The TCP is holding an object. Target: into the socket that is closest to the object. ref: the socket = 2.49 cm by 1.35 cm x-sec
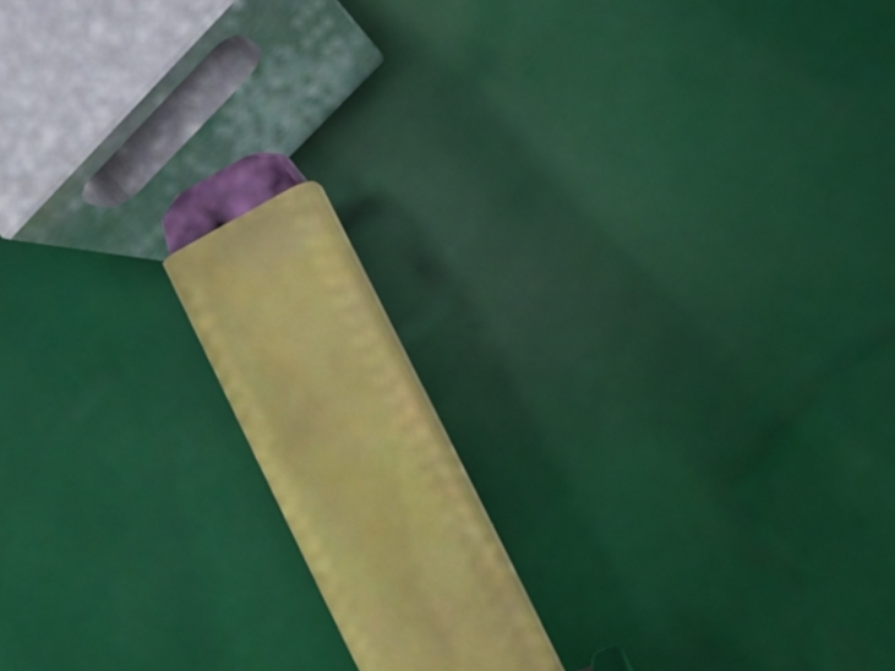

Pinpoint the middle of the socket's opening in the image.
(173,124)
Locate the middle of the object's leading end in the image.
(219,178)
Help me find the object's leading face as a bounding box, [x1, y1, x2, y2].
[156, 142, 282, 212]
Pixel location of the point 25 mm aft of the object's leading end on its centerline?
(319,380)
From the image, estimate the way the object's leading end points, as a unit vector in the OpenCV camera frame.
[-0.44, -0.89, 0.06]
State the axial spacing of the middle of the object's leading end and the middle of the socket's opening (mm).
7
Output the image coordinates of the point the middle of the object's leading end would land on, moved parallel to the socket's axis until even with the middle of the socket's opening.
(175,130)
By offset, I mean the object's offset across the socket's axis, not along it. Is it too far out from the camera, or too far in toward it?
Too far out from the camera, 2 mm.
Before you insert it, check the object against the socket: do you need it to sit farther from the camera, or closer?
Closer
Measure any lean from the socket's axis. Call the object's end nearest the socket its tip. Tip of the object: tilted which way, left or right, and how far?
16.1° to the right
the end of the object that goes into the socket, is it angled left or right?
right
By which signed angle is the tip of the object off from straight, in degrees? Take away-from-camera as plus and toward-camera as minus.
+1.6°
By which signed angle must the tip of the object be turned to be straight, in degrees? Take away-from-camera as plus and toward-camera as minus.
-1.6°
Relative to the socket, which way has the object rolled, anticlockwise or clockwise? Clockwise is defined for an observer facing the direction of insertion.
Clockwise
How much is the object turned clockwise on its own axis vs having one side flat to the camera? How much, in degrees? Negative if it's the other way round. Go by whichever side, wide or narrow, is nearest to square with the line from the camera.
-11.5
